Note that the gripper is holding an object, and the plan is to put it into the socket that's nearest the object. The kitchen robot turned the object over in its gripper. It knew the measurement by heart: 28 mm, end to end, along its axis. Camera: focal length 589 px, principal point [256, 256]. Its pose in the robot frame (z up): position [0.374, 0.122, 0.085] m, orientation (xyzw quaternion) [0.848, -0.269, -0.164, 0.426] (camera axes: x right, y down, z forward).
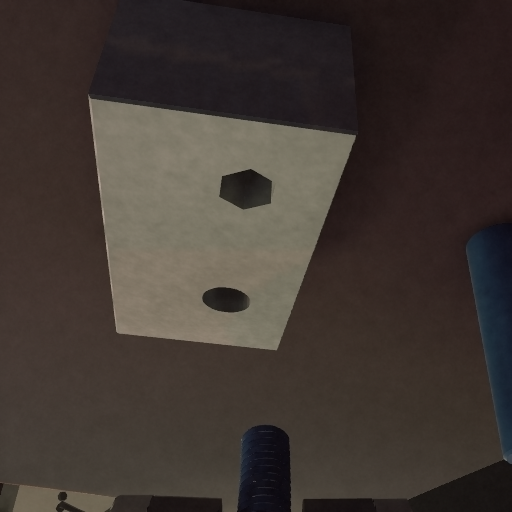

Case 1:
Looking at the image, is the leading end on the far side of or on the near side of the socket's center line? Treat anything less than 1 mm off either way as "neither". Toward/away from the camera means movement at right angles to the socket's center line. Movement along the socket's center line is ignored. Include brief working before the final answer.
Leading end at [265, 439], socket at [226, 300]
Gap along the axis ≈ 27.8 mm
Pushed straight in, it lands at [271, 295]
Its miss has a component of 7.8 px to the near side
Scale that way ≈ 2.71 px/mm
Offset = 7.8 / 2.71 = 2.9 mm
Answer: near side
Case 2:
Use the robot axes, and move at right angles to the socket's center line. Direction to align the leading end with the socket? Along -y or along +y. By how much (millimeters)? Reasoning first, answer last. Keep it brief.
Move right ≈ -8.6 mm, along [0.77, -0.63, 0.00]
Move to the far side ≈ 2.9 mm, along [-0.63, -0.77, 0.00]
y: -8.6 × -0.63 + 2.9 × -0.77 = 3.2 mm
Answer: +y, 3.2 mm
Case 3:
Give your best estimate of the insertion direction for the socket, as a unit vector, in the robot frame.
[0.00, 0.00, -1.00]
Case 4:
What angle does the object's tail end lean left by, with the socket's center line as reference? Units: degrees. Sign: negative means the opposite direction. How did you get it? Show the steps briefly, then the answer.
Leading end at [265, 439]
10 mm back along its center line: [263, 491]
If it were straight, that would be at [263, 503]
The difference has a component of 1.2 px left
At about 6.57 px/mm, that's 1.2 / 6.57 = 0.2 mm
Its tail end leans asin(0.2 / 10) = 1° that way, so its leading end points right
Answer: 1
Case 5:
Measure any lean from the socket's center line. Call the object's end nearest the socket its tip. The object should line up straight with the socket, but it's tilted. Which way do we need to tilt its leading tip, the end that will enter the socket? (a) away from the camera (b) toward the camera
b
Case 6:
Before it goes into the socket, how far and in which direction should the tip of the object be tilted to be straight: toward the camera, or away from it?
23° toward the camera
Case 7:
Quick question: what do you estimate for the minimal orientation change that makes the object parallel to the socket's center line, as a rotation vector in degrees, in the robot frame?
[19, -14, 0]
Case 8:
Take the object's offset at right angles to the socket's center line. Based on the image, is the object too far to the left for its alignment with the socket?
No
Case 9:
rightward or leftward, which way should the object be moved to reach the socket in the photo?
leftward
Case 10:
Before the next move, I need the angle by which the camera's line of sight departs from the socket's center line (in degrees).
59°
